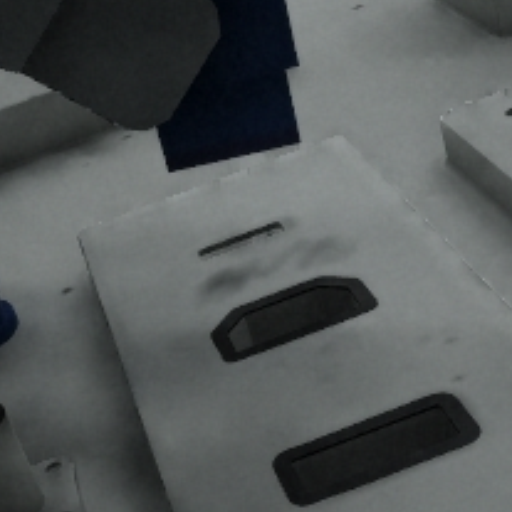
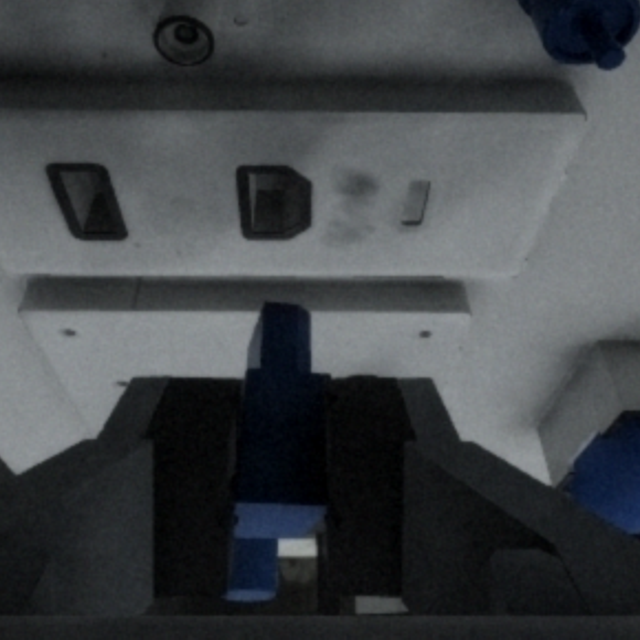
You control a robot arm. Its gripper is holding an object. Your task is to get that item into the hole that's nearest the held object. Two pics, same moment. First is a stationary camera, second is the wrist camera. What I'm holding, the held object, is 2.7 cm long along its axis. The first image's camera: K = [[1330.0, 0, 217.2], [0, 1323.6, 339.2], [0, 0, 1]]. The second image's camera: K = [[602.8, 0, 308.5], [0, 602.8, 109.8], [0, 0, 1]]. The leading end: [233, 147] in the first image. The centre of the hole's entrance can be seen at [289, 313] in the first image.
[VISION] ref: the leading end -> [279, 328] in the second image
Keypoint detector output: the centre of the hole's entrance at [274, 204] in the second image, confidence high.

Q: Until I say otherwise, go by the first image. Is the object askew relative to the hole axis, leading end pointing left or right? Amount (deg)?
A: left, 3 degrees
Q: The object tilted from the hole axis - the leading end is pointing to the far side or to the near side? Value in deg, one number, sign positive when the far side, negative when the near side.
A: 0
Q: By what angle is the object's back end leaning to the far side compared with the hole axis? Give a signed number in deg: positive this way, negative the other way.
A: 0
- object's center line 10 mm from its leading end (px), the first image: [216, 77]
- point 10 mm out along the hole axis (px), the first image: [271, 253]
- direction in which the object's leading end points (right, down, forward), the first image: [0.22, 0.84, 0.50]
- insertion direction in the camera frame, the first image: [0.28, 0.82, 0.50]
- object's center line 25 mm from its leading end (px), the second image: [272, 506]
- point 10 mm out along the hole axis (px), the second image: [272, 247]
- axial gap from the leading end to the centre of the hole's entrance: 26.1 mm
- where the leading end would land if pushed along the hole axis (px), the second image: [283, 203]
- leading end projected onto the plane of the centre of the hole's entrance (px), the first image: [283, 309]
